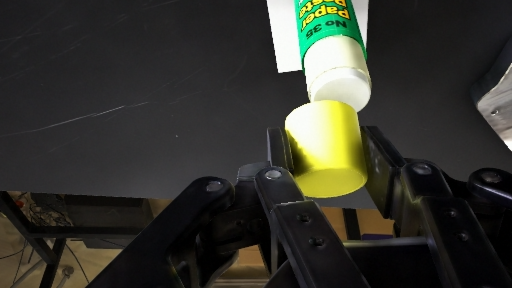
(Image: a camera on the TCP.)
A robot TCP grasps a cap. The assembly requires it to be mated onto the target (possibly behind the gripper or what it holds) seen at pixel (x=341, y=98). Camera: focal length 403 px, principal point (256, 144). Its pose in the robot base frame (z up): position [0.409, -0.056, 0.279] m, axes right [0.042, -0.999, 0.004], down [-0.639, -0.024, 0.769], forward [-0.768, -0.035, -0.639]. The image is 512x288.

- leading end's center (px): (320, 121)
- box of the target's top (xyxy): [311, 76, 371, 119]
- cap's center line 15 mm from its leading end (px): (324, 152)
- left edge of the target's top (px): (311, 104)
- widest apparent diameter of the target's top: 60 px
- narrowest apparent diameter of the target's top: 41 px
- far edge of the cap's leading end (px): (324, 138)
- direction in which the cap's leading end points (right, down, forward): [-0.03, -0.87, 0.49]
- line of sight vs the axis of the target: 45.2 degrees
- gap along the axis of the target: 7.0 mm
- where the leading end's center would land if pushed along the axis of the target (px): (319, 109)
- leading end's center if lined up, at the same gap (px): (343, 110)

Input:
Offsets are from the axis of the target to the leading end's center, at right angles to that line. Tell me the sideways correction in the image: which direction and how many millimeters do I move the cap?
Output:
Right, 9.9 mm

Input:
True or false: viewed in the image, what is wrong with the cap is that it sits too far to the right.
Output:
False

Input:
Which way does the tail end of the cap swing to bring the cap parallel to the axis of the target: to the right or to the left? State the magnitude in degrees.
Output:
right, 1.4 degrees

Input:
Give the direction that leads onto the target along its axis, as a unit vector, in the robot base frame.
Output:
[0.00, 0.00, -1.00]

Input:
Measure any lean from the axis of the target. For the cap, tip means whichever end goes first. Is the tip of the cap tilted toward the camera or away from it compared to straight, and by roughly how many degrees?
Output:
Toward the camera, 10.3°

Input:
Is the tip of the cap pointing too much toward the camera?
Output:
Yes

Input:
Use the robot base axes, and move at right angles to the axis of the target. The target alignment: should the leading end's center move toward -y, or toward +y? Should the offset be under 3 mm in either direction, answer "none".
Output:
-y

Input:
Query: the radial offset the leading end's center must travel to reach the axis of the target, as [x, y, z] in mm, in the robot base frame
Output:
[6.6, -8.3, 0.0]

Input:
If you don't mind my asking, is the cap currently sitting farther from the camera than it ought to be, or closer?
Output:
farther

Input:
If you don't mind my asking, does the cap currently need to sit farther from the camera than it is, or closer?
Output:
closer
